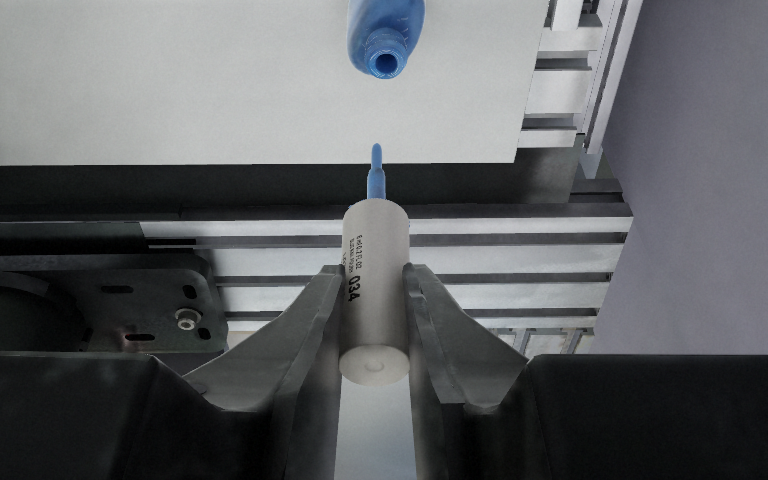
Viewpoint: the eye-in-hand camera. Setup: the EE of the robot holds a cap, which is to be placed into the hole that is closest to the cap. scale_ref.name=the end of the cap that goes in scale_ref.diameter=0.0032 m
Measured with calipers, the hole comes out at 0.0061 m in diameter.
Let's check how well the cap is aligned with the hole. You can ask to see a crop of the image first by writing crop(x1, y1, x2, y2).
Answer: crop(240, 20, 470, 250)
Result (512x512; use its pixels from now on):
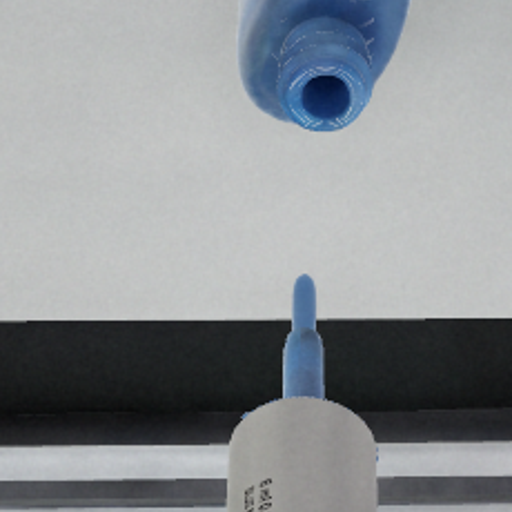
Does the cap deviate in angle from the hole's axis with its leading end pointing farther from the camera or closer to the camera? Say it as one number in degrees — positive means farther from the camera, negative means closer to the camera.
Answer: 2
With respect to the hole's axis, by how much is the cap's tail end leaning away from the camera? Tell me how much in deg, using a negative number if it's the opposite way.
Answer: -2
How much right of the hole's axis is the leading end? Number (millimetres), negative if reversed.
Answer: -3.0
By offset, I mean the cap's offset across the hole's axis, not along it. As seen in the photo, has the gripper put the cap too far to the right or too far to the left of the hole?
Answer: It has put it too far to the left.
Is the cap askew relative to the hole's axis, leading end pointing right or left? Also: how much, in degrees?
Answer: 0 degrees
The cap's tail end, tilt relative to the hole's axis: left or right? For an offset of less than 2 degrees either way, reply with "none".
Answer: none
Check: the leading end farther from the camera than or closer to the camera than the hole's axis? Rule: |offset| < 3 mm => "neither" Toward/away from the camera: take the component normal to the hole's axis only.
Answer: Farther
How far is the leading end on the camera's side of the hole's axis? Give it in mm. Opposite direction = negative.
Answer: -15.3
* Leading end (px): x=304, y=277
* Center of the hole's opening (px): x=325, y=97
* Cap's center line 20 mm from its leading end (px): x=303, y=374
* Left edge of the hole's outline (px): x=301, y=98
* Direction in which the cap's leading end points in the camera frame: [0.00, -0.68, 0.73]
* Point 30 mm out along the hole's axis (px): x=328, y=231
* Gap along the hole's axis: 18.5 mm
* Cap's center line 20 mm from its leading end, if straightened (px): x=304, y=379
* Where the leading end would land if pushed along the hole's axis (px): x=304, y=196
